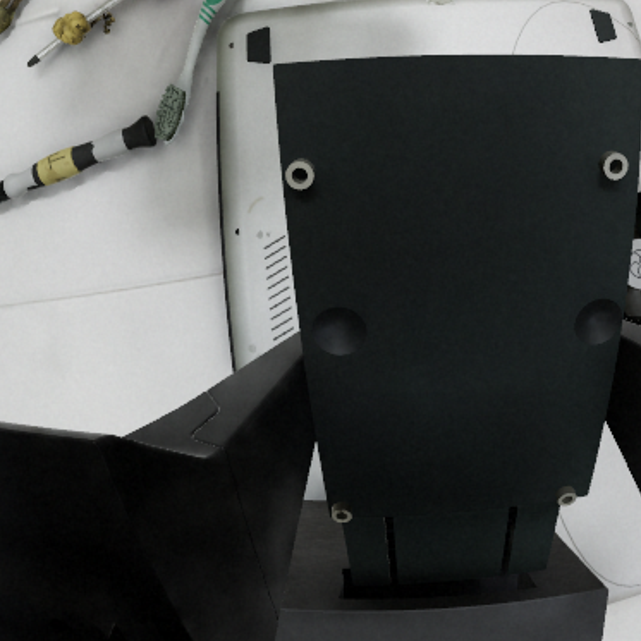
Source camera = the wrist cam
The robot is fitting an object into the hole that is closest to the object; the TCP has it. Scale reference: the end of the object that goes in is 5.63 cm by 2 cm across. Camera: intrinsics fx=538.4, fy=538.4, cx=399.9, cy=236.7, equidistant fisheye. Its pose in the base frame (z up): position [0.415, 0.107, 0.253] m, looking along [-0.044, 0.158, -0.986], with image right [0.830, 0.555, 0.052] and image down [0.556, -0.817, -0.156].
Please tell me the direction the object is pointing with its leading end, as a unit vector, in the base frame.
[0.54, -0.70, -0.47]

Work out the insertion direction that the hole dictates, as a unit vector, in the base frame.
[0.56, -0.83, 0.00]

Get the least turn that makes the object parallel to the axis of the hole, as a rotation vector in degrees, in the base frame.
[-23, -16, -3]

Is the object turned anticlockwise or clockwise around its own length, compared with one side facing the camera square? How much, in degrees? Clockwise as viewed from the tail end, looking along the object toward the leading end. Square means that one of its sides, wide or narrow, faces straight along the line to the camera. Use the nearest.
Anticlockwise, 7 degrees

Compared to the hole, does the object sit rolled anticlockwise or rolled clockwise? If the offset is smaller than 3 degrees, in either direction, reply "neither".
neither

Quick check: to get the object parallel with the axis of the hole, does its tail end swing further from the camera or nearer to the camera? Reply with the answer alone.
Further

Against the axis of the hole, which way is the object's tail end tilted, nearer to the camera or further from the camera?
Nearer

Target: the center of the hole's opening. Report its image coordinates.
(436, 580)

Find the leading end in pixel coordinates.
(447, 555)

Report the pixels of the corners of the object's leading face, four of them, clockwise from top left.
(355, 535), (531, 521), (545, 569), (353, 585)

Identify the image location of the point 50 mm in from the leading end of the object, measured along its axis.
(450, 435)

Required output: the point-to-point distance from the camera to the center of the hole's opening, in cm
17.5 cm

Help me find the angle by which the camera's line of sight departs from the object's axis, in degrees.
37 degrees

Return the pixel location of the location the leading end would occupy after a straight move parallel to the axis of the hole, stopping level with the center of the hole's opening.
(447, 578)

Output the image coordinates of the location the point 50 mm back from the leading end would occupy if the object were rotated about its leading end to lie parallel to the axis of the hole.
(448, 397)
